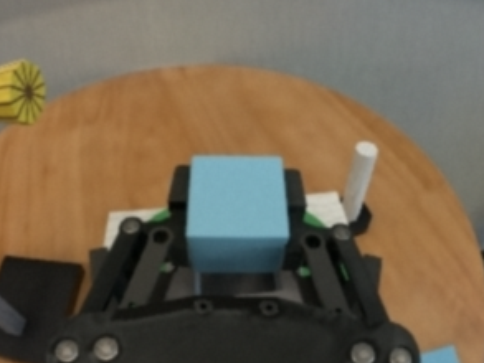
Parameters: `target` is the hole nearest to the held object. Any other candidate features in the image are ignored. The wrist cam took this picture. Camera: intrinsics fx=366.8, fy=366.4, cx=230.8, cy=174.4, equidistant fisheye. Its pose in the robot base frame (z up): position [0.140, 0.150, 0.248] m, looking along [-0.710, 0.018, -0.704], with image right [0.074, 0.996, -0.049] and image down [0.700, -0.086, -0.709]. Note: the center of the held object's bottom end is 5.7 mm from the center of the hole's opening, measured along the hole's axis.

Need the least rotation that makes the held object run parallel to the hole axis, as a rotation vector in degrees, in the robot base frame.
[3, -10, 0]

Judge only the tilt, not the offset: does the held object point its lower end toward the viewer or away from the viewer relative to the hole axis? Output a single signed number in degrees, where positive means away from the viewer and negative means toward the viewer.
10

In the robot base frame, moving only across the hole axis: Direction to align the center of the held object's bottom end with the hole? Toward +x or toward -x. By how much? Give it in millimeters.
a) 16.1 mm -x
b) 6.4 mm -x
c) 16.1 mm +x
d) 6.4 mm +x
d

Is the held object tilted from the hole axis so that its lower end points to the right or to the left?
left

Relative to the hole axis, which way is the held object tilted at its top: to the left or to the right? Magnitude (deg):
3° right

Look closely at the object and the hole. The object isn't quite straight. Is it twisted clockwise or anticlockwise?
clockwise

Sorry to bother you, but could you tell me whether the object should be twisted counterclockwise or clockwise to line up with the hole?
Counterclockwise

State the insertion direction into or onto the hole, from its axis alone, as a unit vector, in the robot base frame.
[0.00, 0.00, -1.00]

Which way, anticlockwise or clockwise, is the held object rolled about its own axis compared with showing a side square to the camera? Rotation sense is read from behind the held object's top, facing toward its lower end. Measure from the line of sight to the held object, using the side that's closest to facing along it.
anticlockwise

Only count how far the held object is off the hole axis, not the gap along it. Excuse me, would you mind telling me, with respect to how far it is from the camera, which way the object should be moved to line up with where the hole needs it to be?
Nearer the camera

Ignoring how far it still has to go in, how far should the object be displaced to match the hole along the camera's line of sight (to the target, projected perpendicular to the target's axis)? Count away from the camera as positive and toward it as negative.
-6.4 mm

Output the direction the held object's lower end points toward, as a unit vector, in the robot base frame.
[-0.17, -0.05, -0.98]
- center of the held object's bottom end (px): (235, 236)
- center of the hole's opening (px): (235, 258)
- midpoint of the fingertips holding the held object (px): (237, 191)
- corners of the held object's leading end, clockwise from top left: (196, 201), (272, 202), (277, 273), (193, 273)
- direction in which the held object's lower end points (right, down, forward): [-0.01, 0.58, 0.81]
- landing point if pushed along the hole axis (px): (235, 244)
